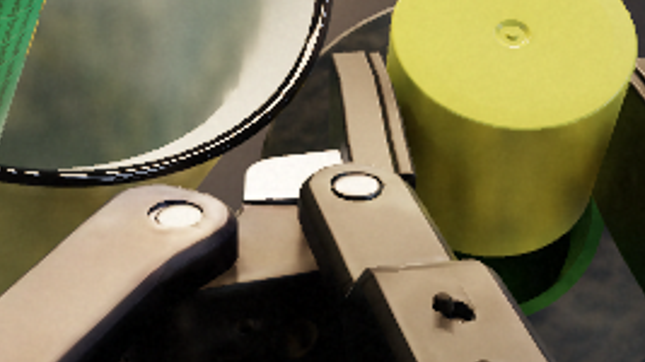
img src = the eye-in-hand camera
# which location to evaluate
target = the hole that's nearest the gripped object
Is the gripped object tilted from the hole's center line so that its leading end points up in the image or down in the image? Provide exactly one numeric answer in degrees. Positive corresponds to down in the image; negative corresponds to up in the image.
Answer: +20
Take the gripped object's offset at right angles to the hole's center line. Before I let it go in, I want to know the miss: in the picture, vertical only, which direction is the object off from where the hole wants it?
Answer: Up
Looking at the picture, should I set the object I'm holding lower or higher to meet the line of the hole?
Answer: lower
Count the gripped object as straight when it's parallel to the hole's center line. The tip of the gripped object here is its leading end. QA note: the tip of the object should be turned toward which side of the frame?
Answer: Right
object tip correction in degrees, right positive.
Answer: 2
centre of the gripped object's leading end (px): (483, 165)
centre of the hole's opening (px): (476, 198)
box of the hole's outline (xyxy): [363, 91, 592, 310]
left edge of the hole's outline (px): (363, 200)
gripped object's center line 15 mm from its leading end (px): (497, 101)
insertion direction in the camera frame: [0.11, 0.28, 0.95]
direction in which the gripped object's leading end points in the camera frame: [0.06, 0.58, 0.81]
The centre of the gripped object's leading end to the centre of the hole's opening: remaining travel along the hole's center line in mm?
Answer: Hard to tell when looking along the axis: roughly 3 to 24 mm. A look from the side would help.
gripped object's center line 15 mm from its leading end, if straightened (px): (496, 136)
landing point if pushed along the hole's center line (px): (475, 182)
